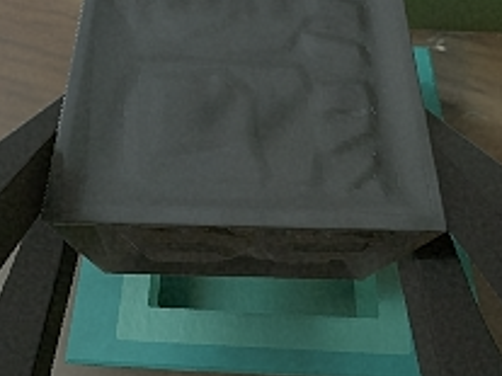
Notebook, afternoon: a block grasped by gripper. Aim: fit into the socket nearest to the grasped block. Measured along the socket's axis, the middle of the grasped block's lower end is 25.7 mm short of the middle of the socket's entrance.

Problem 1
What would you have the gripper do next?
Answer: Shift the block 7.9 mm right and 3.9 mm toward the bottom of the picture. Then guide it straight in.
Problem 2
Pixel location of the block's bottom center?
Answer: (235, 141)
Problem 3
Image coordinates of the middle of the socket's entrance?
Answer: (263, 188)
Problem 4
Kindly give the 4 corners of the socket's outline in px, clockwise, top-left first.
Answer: (170, 84), (356, 92), (379, 319), (147, 307)
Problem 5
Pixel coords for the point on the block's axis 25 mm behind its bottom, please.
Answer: (238, 103)
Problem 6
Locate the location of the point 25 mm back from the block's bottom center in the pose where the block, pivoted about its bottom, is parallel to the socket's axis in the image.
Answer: (238, 101)
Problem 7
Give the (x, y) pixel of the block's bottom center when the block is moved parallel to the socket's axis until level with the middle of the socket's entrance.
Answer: (232, 172)
